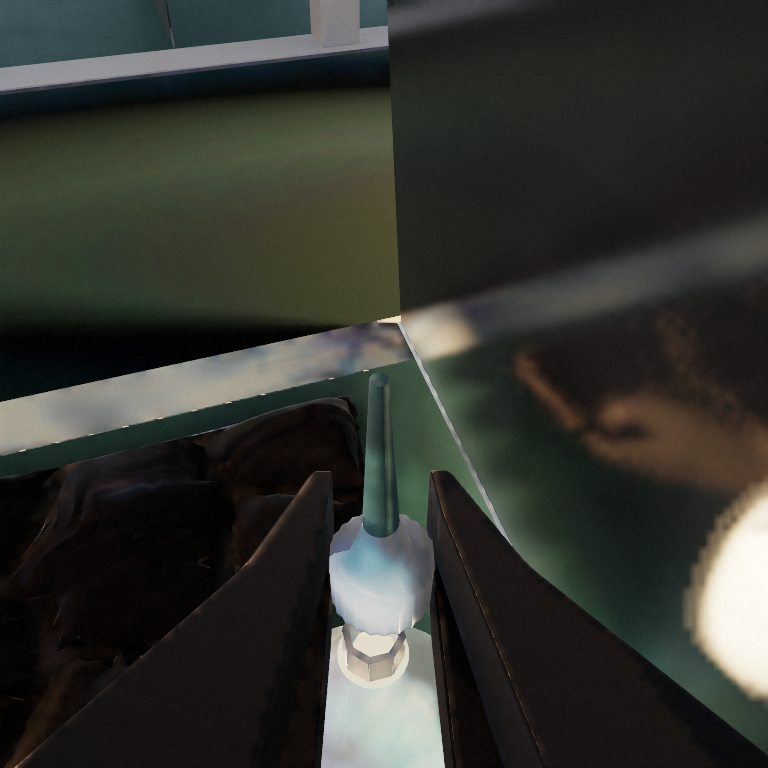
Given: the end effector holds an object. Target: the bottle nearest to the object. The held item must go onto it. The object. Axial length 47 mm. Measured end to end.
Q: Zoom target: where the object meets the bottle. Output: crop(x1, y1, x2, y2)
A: crop(240, 328, 680, 768)
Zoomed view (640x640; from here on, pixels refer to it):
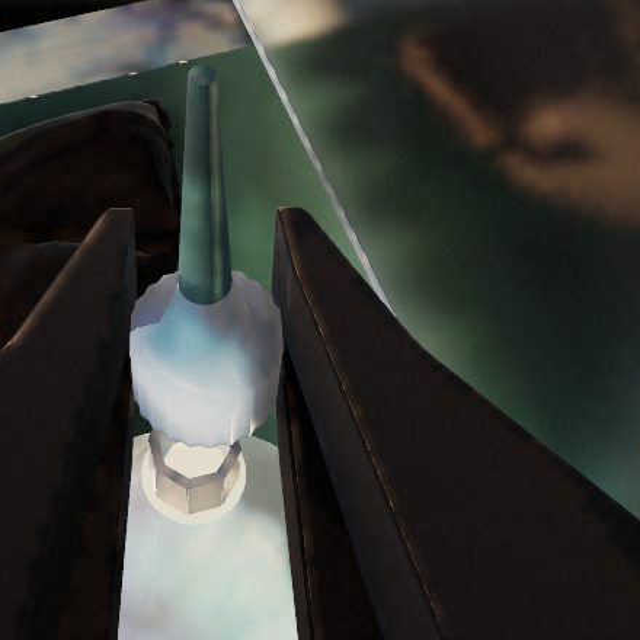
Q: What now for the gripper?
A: Move the object 1 mm left and 7 mm away from the camera. Then push it straight on.
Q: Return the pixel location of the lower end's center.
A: (206, 377)
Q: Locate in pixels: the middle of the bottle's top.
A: (194, 443)
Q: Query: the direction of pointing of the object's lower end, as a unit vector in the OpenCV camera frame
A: [0.01, 0.69, 0.72]
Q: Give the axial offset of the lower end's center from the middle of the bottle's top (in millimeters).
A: 30 mm
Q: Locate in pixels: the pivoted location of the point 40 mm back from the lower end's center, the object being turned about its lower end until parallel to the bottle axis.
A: (215, 123)
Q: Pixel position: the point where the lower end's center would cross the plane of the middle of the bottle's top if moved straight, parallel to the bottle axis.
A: (202, 499)
